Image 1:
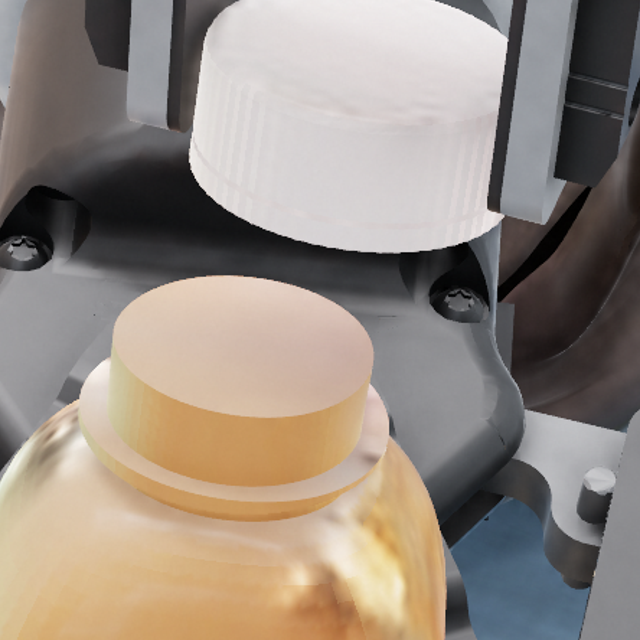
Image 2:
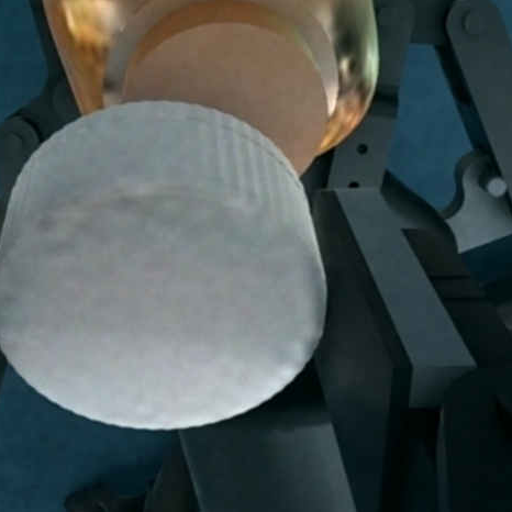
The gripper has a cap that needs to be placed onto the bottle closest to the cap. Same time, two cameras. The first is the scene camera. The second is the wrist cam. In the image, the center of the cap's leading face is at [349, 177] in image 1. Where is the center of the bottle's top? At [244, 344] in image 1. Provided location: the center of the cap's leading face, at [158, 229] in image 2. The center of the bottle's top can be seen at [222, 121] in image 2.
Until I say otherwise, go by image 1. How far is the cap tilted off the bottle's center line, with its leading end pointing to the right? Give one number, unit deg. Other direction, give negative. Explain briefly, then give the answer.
Leading end at [349, 177]
10 mm back along its center line: [361, 102]
If it were straight, that would be at [359, 104]
The difference has a component of 1.3 px to the right
At about 8.46 px/mm, that's 1.3 / 8.46 = 0.2 mm
Its rear end leans asin(0.2 / 10) = 1° that way, so its leading end points to the left
So: -1
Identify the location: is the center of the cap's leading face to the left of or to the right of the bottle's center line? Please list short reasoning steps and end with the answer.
Leading end at [349, 177], bottle at [244, 344]
Gap along the axis ≈ 25.1 mm
Pushed straight on, it lands at [326, 354]
Its miss has a component of 82.5 px to the right
Scale that way ≈ 8.2 px/mm
Offset = 82.5 / 8.2 = 10.1 mm
So: Right
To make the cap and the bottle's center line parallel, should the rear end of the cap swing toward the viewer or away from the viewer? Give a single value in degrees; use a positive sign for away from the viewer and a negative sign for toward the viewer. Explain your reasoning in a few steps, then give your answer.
Leading end at [349, 177]
10 mm back along its center line: [361, 102]
If it were straight, that would be at [359, 104]
The difference has a component of 2.7 px away from the viewer
At about 4.1 px/mm, that's 2.7 / 4.1 = 0.7 mm
Its rear end leans asin(0.7 / 10) = 4° that way, so its leading end points toward the viewer
So: -4
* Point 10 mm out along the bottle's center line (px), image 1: [253, 274]
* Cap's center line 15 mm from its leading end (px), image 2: [157, 310]
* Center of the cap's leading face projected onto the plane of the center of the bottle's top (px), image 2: [159, 137]
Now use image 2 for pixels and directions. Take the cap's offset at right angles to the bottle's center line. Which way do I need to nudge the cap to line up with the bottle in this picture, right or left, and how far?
Right, 9.8 mm
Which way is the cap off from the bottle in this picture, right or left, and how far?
Left, 9.8 mm
